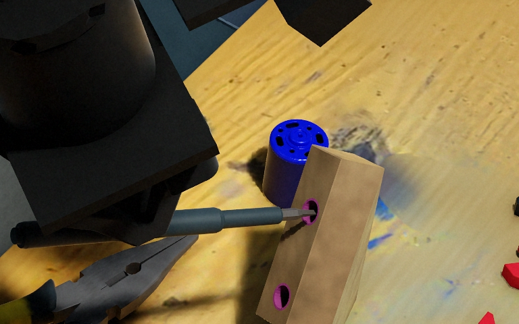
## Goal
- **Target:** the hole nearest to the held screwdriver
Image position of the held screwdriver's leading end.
(314, 212)
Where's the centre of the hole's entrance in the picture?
(310, 211)
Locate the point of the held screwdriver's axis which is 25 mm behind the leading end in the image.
(263, 216)
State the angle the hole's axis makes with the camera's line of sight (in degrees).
51
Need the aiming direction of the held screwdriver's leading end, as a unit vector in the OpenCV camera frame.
[0.84, -0.05, 0.54]
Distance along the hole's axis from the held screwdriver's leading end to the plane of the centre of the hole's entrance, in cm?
0.2 cm
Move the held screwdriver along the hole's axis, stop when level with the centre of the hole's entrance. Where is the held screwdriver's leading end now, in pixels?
(318, 213)
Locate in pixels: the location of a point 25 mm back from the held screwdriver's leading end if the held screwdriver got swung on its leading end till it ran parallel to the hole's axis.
(267, 202)
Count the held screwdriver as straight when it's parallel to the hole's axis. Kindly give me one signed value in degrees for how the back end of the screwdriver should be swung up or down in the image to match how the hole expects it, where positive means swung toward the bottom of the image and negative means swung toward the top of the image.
-14°
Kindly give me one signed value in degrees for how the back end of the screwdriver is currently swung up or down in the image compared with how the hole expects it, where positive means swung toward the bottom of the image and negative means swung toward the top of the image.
+14°
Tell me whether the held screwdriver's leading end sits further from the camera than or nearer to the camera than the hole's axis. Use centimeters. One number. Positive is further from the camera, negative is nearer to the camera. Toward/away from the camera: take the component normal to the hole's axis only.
-0.6
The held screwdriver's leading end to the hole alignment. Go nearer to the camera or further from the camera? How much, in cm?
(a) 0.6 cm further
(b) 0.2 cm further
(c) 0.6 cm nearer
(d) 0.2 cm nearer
a
